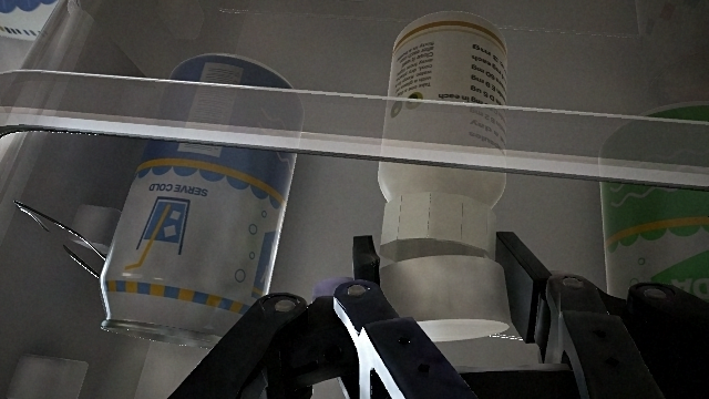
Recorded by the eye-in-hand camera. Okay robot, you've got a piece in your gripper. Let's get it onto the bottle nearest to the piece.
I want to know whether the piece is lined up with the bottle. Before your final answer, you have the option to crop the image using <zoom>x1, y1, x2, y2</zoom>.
<zoom>340, 169, 570, 399</zoom>
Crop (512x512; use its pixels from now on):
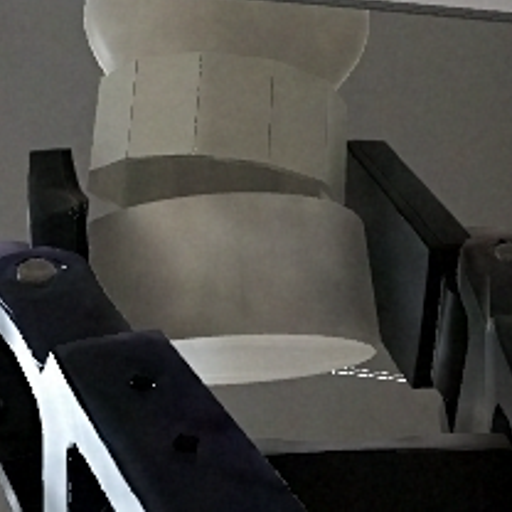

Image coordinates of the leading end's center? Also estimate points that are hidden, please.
(212,238)

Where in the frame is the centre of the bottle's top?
(211,197)

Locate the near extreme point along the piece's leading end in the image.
(215,192)

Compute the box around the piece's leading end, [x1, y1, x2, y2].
[67, 191, 362, 274]

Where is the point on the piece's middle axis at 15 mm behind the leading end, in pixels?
(222,338)

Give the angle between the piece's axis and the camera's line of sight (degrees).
74°

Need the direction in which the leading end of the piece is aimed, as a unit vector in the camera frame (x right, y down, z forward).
[-0.03, -0.90, 0.43]

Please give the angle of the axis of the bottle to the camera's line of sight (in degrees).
74°

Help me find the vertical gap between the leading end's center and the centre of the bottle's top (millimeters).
4.8 mm

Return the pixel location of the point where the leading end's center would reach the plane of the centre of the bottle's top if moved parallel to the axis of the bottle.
(214,207)

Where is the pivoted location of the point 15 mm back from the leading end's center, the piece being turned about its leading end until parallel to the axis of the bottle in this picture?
(204,337)

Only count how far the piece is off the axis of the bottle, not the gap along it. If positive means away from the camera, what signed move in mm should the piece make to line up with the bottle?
-5.4 mm

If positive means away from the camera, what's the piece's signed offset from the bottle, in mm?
+5.4 mm

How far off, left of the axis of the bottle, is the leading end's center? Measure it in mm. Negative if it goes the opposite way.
-0.6

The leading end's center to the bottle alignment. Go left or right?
left

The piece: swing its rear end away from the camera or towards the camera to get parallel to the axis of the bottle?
away

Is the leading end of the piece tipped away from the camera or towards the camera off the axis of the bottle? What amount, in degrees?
away, 2°

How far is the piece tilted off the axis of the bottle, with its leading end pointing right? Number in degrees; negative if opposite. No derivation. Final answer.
-10

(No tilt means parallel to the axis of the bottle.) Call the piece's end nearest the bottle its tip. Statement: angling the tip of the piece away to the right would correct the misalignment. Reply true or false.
true
